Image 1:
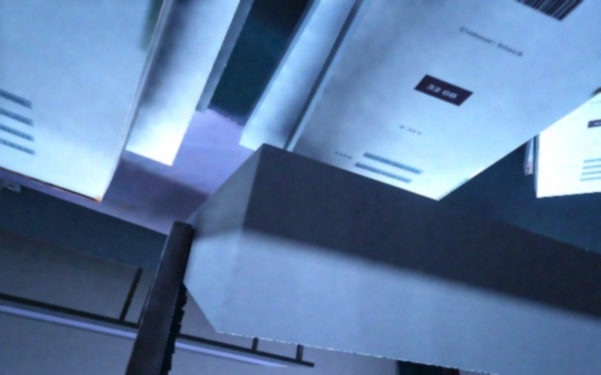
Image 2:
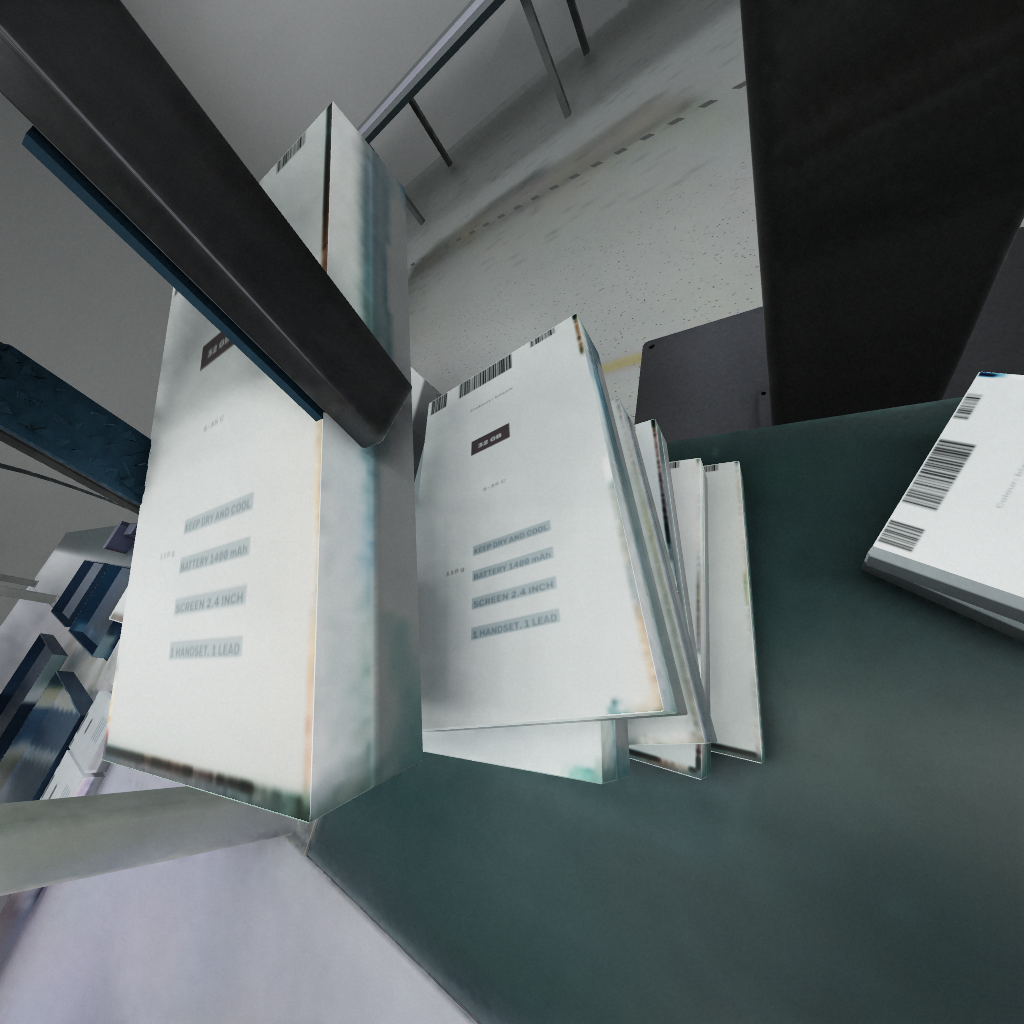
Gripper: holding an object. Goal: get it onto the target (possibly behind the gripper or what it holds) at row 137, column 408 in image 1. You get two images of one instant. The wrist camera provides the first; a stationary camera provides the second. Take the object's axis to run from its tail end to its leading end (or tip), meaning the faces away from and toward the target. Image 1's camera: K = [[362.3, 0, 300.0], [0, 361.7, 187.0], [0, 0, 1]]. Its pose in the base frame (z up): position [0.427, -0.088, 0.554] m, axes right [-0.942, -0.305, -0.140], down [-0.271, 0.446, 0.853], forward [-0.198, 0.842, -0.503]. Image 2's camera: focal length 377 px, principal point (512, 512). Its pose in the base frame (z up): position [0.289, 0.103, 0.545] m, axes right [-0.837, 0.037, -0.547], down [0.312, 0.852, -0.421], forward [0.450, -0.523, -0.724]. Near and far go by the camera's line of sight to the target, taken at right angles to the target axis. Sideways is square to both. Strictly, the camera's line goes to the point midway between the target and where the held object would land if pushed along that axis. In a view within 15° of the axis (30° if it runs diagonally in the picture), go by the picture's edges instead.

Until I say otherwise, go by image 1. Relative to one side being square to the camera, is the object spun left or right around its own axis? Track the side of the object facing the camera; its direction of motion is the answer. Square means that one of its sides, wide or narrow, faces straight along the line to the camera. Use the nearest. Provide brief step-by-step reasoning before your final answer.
Across its leading end, its midline runs from (201, 204) to (418, 261)
Square to the camera, that would run from (205, 212) to (442, 260)
So it's rolled about 23° right
Answer: right
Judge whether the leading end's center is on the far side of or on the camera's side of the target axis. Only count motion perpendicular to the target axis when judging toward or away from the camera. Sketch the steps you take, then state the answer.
Image 1: leading end at (321, 235), target at (408, 137)
Image 2: leading end at (306, 463), target at (496, 492)
Let g be the gap along the axis, d the offset away from image 1's camera, and s the offset to the right in image 1
s ≈ -32.3 mm
In image 1 it looks 34.0 mm out along the axis: 0.78 g + 0.62 d + 0.08 s = 34.0
In image 2 it looks 50.8 mm out along the axis: 0.73 g - 0.66 d - 0.16 s = 50.8
Solving: g = 54.2 mm, d = -9.2 mm
Answer: camera's side
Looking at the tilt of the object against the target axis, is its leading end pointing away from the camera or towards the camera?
towards
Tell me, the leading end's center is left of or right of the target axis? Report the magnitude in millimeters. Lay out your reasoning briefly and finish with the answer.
Leading end at (321, 235), target at (408, 137)
Gap along the axis ≈ 54.1 mm
Pushed straight on, it lands at (334, 122)
Its miss has a component of 74.5 px left
Scale that way ≈ 2.31 px/mm
Offset = 74.5 / 2.31 = 32.3 mm
Answer: left, 32.3 mm
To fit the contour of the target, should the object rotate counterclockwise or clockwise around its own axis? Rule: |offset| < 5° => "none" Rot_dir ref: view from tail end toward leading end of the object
counterclockwise
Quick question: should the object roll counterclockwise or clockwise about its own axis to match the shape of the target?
counterclockwise
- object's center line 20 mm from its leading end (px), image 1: (310, 291)
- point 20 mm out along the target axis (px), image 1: (409, 174)
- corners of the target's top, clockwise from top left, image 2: (427, 402), (577, 311), (666, 713), (389, 733)
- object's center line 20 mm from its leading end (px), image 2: (233, 442)
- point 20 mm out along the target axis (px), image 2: (462, 465)
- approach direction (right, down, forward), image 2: [0.55, 0.42, 0.72]
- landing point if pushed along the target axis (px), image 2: (431, 531)
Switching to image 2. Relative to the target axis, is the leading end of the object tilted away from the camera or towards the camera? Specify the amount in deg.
away, 12°
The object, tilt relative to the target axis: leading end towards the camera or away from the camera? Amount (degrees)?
away, 12°
